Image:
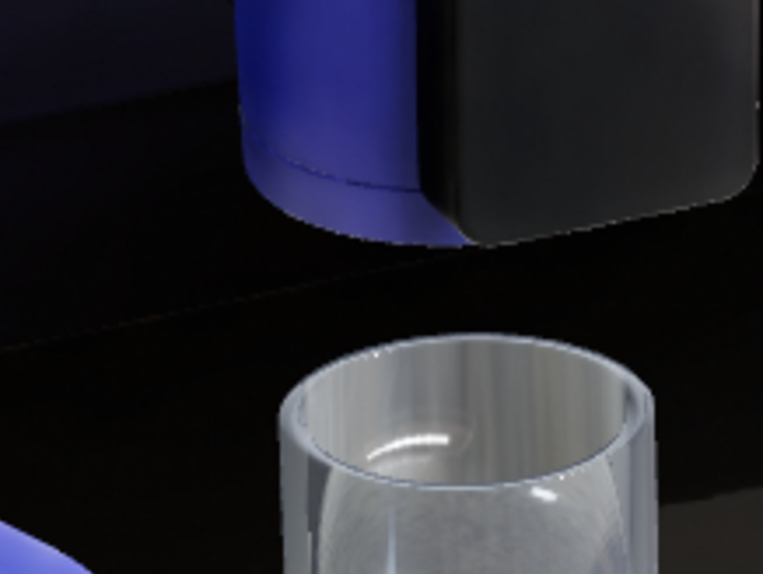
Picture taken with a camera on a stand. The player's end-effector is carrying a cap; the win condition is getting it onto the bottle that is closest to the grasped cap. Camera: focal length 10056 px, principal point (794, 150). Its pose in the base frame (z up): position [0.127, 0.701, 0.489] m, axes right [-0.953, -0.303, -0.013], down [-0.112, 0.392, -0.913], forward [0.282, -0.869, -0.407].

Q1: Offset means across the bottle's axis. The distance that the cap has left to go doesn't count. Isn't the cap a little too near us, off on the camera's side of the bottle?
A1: No
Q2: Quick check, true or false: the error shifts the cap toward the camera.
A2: False
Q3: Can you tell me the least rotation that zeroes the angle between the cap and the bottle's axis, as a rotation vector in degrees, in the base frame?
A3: [2, -1, 0]
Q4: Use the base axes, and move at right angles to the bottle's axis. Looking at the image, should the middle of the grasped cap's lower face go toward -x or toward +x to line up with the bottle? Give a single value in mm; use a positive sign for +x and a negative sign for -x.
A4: 0.4
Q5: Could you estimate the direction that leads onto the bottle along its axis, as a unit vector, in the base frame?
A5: [0.00, 0.00, -1.00]
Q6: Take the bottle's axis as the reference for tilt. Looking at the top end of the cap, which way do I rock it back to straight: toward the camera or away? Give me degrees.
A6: Away from the camera, 1.6°
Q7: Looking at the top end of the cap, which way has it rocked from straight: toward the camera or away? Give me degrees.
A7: Toward the camera, 1.6°
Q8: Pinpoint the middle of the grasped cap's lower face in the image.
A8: (473, 146)
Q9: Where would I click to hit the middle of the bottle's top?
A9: (466, 413)
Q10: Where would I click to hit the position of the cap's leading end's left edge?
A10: (244, 160)
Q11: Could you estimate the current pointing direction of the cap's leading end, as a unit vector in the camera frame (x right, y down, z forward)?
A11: [0.05, 0.90, 0.43]
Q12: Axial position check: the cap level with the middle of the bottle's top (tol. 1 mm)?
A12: No
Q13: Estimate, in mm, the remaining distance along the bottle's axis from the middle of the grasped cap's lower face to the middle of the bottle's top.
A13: 18.9 mm
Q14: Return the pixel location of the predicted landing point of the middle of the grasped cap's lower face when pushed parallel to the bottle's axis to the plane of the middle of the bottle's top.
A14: (480, 403)
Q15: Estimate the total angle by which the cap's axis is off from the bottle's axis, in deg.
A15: 2.6 deg
